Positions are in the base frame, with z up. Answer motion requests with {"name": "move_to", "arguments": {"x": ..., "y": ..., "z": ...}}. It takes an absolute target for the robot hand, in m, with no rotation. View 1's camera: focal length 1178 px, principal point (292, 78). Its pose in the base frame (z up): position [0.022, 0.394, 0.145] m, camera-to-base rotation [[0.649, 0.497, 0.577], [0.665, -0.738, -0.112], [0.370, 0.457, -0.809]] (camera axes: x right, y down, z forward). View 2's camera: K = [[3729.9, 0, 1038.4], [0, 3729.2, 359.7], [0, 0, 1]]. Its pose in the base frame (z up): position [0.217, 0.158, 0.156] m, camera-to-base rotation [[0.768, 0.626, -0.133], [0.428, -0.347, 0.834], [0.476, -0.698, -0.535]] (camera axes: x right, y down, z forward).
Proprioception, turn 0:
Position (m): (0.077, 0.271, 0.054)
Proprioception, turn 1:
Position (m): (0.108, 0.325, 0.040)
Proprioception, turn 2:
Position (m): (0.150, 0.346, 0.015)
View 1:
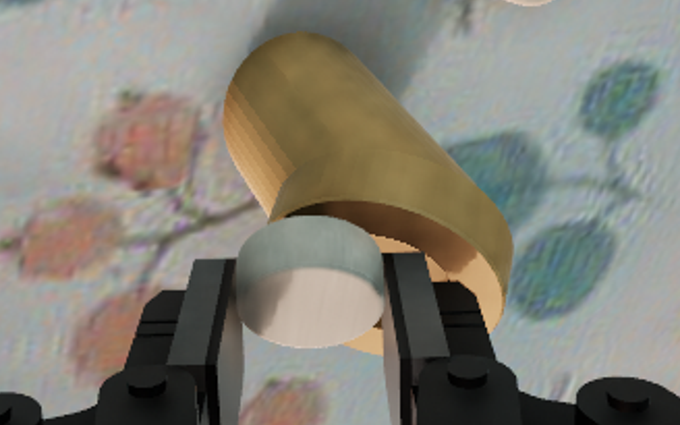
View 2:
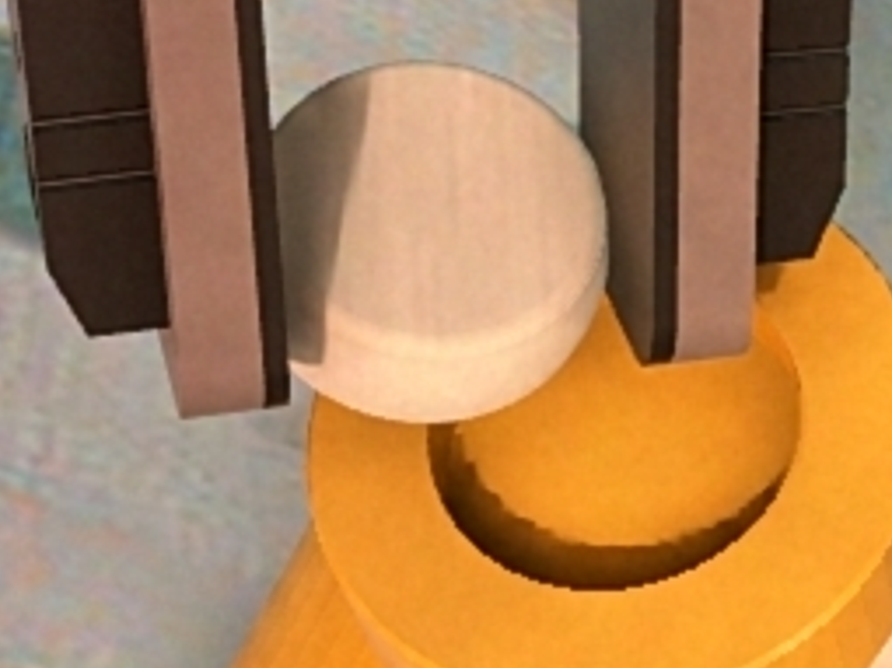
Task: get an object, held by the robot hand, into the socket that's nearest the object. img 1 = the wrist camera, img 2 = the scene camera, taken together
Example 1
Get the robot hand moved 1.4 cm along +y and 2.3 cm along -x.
{"name": "move_to", "arguments": {"x": 0.127, "y": 0.360, "z": 0.015}}
